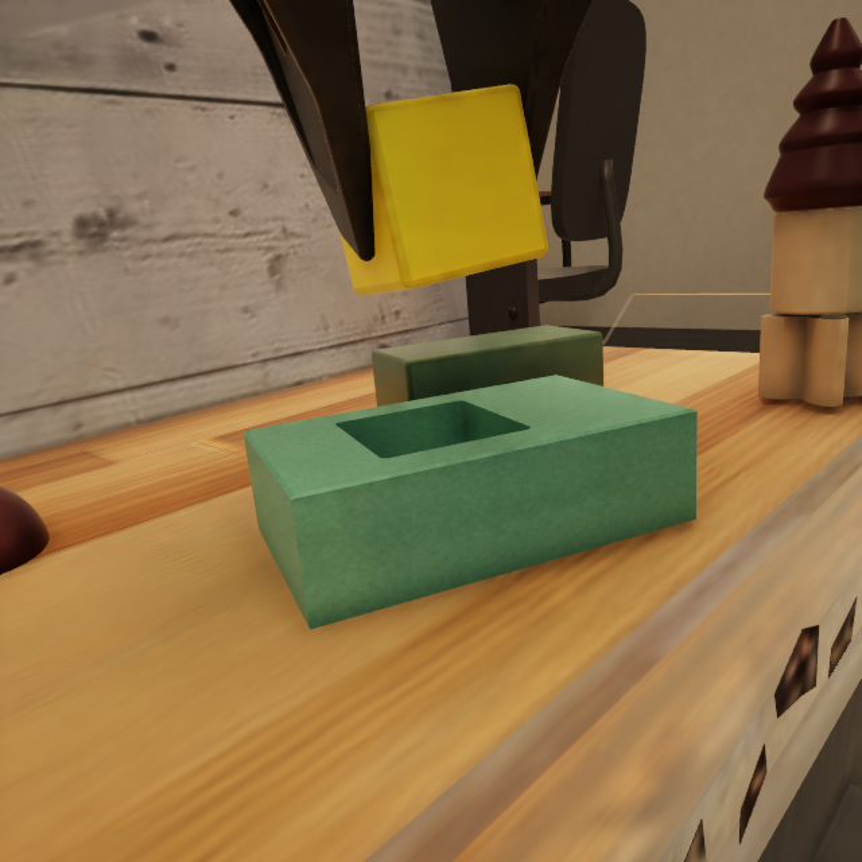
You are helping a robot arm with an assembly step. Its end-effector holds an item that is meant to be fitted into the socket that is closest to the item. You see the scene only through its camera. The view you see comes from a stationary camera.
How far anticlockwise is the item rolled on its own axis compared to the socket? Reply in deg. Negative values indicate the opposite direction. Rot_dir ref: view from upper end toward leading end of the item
1
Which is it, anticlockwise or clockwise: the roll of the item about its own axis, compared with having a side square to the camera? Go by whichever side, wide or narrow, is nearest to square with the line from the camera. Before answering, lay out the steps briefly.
Across its leading end, its midline runs from (377, 294) to (511, 261)
Square to the camera, that would run from (373, 294) to (520, 260)
So it's rolled about 24° anticlockwise
=> Anticlockwise
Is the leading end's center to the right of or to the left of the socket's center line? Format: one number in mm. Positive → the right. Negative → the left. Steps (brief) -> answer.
Leading end at (446, 277), socket at (427, 425)
Gap along the axis ≈ 29.3 mm
Pushed straight in, it lands at (458, 426)
Its miss has a component of 31.1 px to the right
Scale that way ≈ 4.94 px/mm
Offset = 31.1 / 4.94 = 6.3 mm
=> 6.3
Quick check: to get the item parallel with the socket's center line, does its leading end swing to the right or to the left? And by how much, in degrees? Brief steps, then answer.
Leading end at (446, 277)
20 mm back along its center line: (423, 168)
If it were straight, that would be at (437, 166)
The difference has a component of 14.6 px to the left
At about 5.47 px/mm, that's 14.6 / 5.47 = 2.7 mm
Its upper end leans asin(2.7 / 20) = 8° that way, so its leading end points to the right
=> 8 deg left
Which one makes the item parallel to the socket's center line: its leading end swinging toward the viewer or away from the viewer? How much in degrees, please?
1 deg away
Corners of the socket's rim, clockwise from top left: (333, 423), (462, 400), (533, 428), (382, 459)
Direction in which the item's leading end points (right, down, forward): [0.22, 0.95, 0.23]
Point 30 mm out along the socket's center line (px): (413, 276)
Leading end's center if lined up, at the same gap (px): (414, 279)
